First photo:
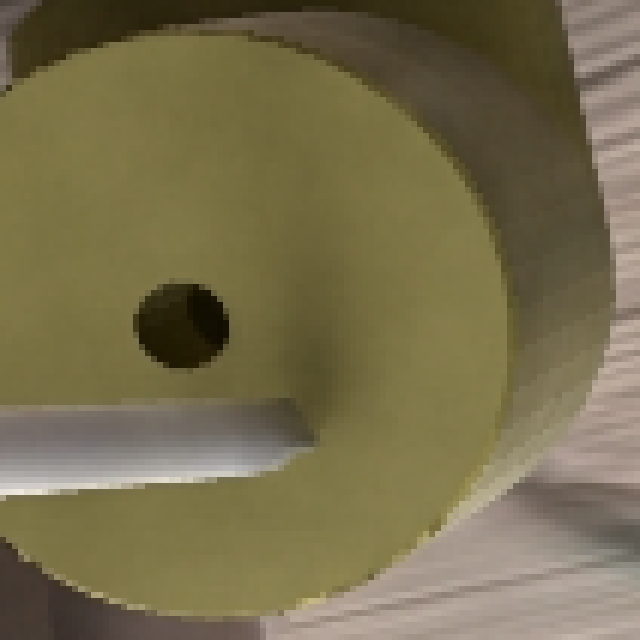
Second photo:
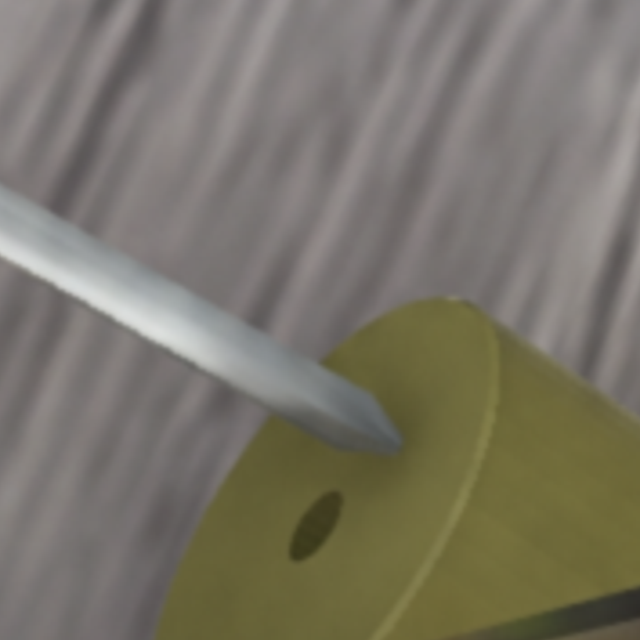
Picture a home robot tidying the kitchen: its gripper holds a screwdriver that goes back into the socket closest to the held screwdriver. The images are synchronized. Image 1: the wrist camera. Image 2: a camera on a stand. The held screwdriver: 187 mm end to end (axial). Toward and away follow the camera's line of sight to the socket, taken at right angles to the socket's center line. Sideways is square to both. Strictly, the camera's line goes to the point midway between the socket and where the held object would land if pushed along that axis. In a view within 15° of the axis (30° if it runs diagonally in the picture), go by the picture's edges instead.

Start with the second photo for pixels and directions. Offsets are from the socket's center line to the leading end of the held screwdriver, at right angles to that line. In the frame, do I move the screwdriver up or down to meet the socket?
down

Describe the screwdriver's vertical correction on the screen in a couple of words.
Move it down

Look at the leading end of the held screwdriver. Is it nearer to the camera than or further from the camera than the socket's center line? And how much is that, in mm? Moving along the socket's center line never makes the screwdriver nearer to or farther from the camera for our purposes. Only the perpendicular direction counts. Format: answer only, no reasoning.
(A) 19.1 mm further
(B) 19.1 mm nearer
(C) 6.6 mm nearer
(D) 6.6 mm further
C

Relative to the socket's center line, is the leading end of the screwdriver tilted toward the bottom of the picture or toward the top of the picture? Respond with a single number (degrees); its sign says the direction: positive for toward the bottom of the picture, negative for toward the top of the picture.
-4

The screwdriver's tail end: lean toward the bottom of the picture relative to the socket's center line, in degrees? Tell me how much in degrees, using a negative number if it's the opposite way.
+4

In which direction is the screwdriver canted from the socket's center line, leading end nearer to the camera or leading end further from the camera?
nearer

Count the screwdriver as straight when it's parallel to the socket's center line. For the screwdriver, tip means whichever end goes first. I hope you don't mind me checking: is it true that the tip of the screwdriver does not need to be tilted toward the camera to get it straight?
Yes
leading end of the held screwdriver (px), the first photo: [304, 433]
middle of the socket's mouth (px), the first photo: [181, 326]
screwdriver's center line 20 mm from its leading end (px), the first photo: [192, 441]
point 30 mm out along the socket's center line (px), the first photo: [27, 382]
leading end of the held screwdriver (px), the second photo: [399, 447]
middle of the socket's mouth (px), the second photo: [316, 526]
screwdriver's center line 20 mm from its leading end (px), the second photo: [173, 320]
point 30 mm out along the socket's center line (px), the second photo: [4, 321]
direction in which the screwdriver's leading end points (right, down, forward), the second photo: [0.83, 0.48, 0.28]
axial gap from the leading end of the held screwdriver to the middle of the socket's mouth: 0.7 mm
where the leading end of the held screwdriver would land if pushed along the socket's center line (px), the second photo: [406, 452]
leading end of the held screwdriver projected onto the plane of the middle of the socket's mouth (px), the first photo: [307, 431]
